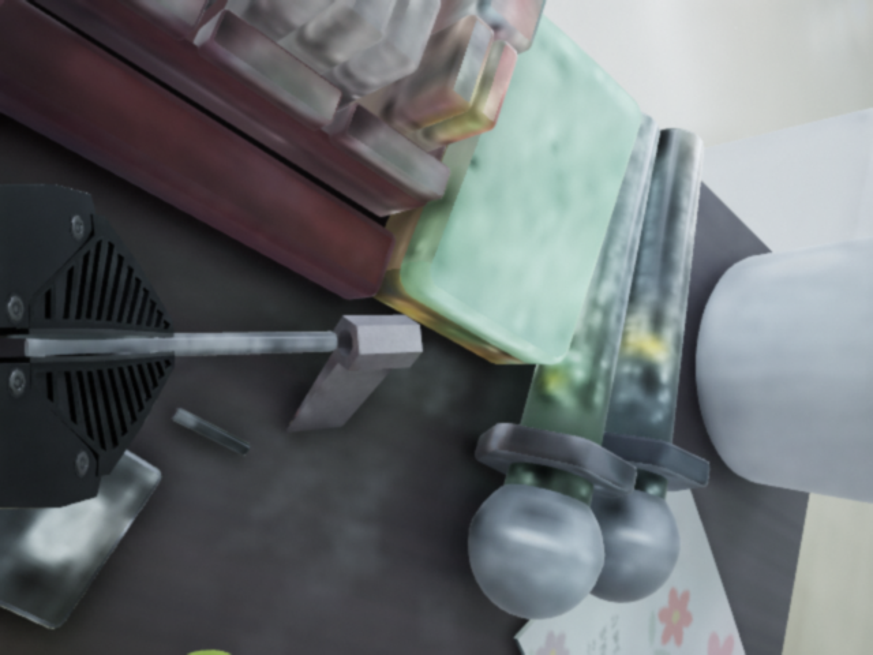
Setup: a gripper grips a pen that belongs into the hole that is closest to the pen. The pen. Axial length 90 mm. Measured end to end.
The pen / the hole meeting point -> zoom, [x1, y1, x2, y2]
[250, 280, 390, 420]
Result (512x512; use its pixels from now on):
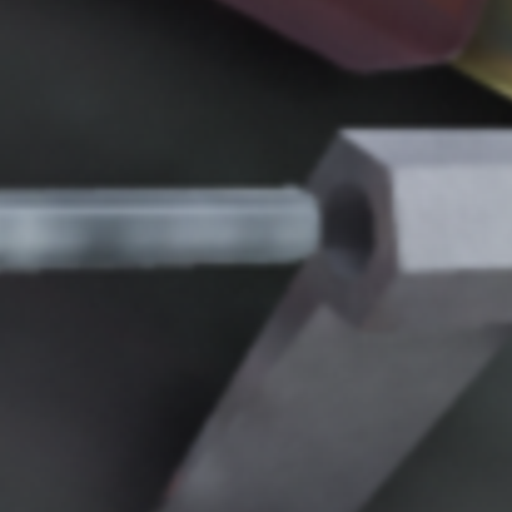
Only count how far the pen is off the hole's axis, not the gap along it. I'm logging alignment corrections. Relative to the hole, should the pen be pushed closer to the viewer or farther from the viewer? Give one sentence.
It should be pushed closer to the viewer.
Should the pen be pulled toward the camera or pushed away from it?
pulled
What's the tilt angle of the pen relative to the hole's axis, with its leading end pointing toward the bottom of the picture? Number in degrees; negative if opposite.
0
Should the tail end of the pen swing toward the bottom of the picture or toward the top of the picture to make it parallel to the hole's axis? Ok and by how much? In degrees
0°
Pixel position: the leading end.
[304, 224]
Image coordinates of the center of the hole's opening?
[348, 231]
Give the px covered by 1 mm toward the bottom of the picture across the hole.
11.2
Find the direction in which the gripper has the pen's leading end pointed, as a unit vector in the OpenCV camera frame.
[0.77, -0.01, 0.64]
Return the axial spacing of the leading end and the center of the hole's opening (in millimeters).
2.6
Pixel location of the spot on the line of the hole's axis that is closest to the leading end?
[323, 231]
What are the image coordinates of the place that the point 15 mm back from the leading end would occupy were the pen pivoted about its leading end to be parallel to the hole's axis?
[154, 228]
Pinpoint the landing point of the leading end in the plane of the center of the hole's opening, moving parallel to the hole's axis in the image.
[329, 223]
